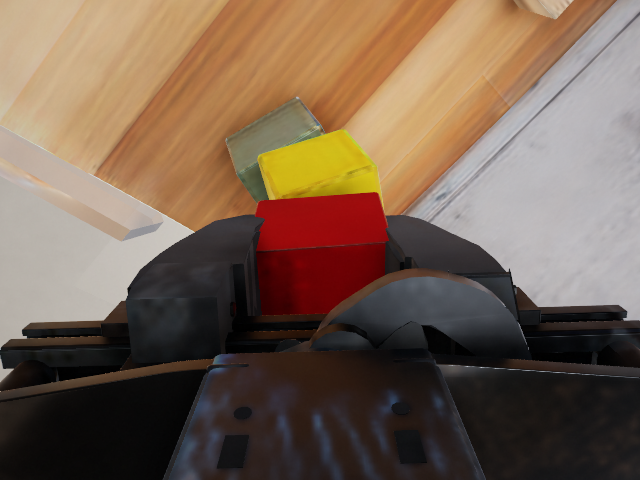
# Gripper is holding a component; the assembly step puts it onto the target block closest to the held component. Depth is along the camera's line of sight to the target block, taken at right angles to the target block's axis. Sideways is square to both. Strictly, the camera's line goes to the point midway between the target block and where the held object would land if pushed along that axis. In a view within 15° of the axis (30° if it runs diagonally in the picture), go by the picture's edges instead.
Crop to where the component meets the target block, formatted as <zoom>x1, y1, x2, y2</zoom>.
<zoom>90, 70, 450, 430</zoom>
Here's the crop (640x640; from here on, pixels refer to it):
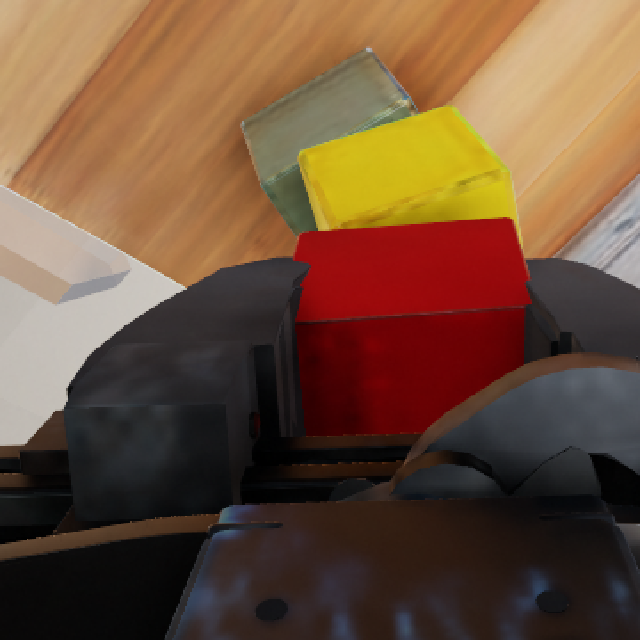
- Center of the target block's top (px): (440, 276)
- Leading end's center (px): (412, 315)
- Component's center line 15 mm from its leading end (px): (413, 365)
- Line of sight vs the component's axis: 26 deg
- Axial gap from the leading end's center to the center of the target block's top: 13 mm
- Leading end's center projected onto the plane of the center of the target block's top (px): (389, 269)
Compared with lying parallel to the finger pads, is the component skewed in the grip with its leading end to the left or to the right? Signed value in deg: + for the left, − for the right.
0
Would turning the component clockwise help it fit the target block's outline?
No.
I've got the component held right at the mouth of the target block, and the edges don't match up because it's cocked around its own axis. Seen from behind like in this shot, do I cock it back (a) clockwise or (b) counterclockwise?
b
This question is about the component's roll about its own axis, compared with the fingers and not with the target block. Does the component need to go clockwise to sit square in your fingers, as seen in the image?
Yes
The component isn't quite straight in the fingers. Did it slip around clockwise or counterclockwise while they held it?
It slipped around counterclockwise, 3 degrees.
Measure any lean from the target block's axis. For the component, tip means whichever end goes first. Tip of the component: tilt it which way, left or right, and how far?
11° to the left
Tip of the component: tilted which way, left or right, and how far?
11° to the right
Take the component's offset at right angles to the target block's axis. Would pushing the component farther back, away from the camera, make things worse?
No
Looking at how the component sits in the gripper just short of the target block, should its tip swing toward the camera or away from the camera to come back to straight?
Its tip should swing 14° toward the camera.
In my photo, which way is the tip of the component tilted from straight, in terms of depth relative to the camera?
Away from the camera
